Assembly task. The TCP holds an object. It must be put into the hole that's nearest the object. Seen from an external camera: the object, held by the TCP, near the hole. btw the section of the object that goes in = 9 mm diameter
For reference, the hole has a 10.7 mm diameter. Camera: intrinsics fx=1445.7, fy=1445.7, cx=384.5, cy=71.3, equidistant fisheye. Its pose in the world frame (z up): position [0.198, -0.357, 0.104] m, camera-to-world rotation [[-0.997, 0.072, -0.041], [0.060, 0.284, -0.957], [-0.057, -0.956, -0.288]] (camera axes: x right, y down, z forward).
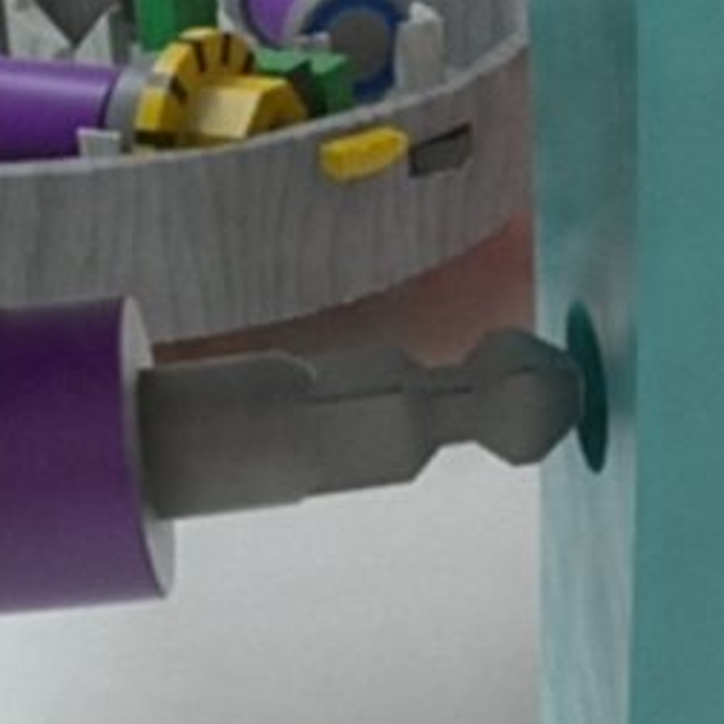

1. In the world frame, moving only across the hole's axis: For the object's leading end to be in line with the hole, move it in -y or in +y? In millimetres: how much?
1.3 mm -y
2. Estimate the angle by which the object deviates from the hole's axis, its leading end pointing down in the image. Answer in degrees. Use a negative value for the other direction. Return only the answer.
-2
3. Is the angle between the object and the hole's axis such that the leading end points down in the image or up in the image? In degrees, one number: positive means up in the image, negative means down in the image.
2
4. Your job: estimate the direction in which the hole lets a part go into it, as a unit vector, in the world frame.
[-1.00, -0.06, 0.00]
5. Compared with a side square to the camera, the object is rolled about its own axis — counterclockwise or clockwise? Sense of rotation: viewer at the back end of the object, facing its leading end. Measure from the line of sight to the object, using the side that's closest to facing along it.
clockwise
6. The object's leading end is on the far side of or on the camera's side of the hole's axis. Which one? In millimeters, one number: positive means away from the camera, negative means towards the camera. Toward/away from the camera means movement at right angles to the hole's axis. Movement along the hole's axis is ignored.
-1.5
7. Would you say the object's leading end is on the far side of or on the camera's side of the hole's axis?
camera's side
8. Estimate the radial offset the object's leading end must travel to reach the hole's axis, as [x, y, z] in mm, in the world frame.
[0.1, -1.3, -0.9]
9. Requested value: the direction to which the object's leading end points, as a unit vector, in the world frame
[-1.00, -0.05, 0.04]
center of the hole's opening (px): (585, 386)
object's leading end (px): (577, 385)
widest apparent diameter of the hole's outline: 178 px
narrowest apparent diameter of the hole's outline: 38 px
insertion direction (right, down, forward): [0.99, -0.09, 0.10]
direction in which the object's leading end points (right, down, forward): [0.99, -0.13, 0.08]
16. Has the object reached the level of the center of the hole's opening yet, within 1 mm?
yes
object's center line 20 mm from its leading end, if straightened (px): (233, 423)
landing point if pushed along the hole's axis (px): (591, 383)
